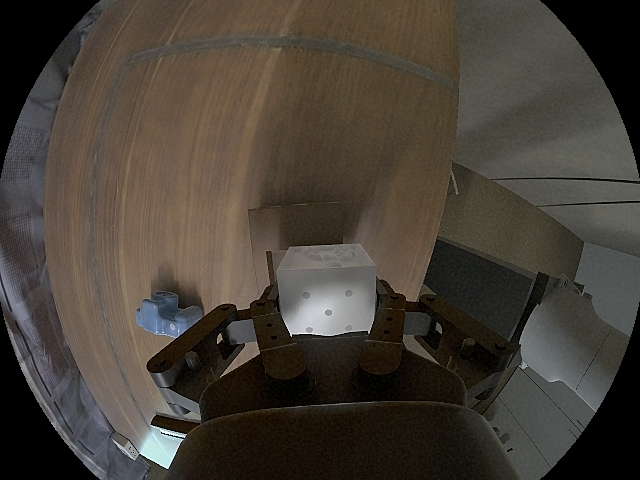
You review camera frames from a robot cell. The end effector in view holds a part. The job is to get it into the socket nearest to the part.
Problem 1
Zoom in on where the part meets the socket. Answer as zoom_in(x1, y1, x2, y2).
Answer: zoom_in(240, 200, 430, 390)
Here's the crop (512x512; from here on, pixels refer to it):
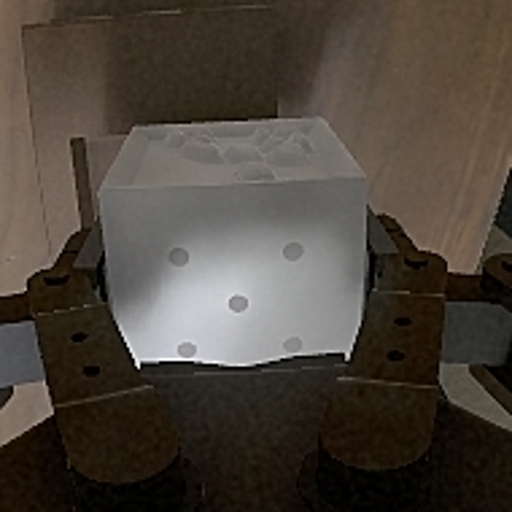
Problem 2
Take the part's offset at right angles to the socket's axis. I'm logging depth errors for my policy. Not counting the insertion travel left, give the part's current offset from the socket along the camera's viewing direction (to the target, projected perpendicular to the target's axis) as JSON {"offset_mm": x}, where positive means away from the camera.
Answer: {"offset_mm": -11}
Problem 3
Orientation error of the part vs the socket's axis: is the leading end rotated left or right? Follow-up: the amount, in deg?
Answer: 0 degrees
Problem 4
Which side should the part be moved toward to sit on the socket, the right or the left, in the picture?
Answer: left
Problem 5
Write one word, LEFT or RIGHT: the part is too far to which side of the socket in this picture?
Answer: RIGHT
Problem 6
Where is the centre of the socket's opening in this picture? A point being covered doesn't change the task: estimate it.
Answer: (161, 215)
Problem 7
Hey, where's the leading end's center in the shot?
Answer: (232, 210)
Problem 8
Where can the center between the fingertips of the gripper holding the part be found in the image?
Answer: (234, 244)
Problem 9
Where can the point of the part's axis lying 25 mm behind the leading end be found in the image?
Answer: (234, 248)
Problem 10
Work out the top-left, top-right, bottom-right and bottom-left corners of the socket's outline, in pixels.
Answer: (69, 138), (241, 128), (249, 284), (90, 291)
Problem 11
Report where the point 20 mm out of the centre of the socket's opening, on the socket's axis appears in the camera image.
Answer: (156, 239)
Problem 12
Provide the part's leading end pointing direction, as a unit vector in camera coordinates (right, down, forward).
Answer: [0.00, -0.21, 0.98]
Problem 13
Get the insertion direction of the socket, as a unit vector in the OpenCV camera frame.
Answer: [0.00, -0.19, 0.98]
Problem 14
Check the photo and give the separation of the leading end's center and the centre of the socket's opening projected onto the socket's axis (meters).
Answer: 0.020
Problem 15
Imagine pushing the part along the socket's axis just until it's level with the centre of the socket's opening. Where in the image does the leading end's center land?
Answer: (230, 189)
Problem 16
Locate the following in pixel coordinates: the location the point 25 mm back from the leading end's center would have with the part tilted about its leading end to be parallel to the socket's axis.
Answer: (235, 246)
